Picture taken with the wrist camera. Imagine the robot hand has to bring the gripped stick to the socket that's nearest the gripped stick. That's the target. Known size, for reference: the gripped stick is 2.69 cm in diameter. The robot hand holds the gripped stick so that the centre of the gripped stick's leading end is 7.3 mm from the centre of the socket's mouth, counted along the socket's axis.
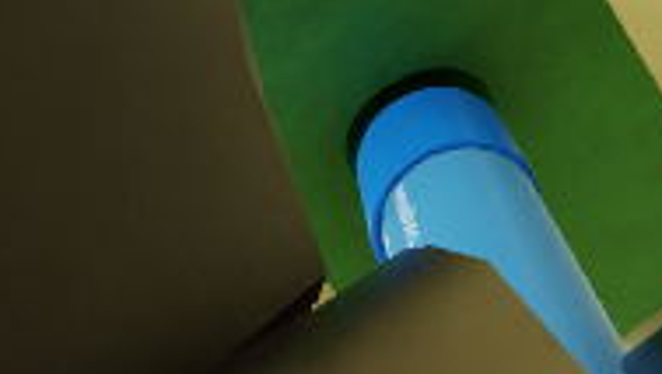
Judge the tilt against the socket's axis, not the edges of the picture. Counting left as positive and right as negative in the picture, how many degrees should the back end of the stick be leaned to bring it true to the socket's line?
-2°
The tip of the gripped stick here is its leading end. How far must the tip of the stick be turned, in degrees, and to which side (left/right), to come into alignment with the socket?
2 degrees, left
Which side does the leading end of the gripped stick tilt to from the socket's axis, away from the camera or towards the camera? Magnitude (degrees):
away, 18°
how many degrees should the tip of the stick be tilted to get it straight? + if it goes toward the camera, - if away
+18°
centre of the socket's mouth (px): (421, 130)
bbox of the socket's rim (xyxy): [345, 67, 494, 189]
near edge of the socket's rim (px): (396, 78)
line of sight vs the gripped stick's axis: 30°
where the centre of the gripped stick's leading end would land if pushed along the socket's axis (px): (419, 128)
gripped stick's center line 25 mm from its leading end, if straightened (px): (486, 268)
